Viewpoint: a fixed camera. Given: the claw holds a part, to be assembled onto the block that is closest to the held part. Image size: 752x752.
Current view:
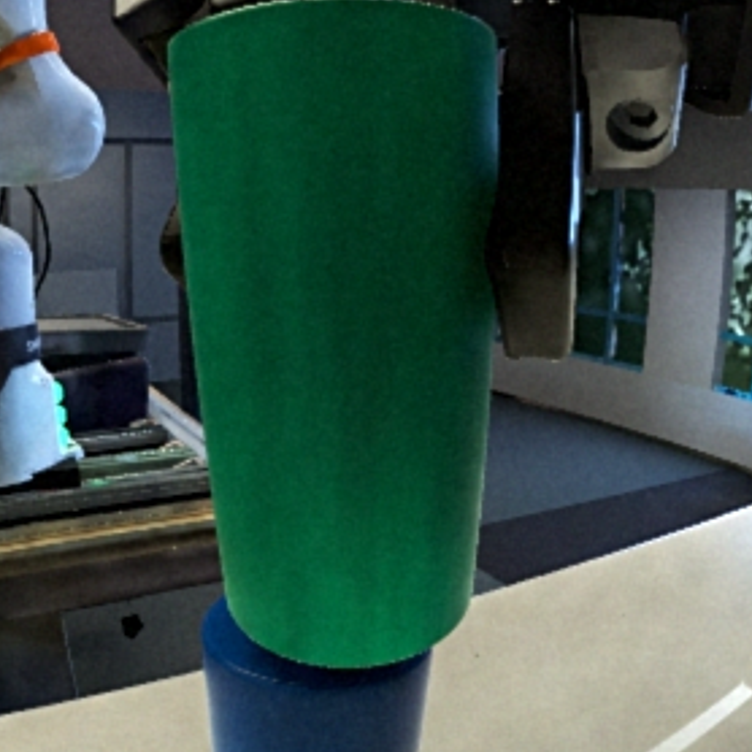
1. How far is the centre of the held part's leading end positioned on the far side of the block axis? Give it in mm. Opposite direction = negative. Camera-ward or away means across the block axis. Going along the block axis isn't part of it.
-0.9

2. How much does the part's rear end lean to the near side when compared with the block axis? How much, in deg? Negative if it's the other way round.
+9

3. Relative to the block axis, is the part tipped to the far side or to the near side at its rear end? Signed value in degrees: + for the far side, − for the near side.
-9

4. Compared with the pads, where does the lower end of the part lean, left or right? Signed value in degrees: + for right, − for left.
-1

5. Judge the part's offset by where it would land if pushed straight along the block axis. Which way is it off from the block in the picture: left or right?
Right

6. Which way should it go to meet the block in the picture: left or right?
Left

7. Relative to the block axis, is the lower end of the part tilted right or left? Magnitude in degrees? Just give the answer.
Right, 3°

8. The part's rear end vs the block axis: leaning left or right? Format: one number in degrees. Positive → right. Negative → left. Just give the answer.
-3

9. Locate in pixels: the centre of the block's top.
x=318, y=619

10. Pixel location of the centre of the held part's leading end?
x=348, y=586

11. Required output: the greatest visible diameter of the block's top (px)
236 px

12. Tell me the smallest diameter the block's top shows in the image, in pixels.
119 px

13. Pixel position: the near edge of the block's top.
x=313, y=689

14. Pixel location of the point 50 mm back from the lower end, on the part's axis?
x=336, y=141

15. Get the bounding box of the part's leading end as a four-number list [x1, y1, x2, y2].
[226, 524, 471, 671]

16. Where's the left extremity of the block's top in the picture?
x=201, y=615

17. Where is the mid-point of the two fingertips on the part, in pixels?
x=356, y=305

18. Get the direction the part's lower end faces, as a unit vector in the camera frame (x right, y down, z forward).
[0.05, 0.86, 0.51]

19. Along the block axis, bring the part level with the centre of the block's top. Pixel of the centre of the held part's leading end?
x=347, y=624
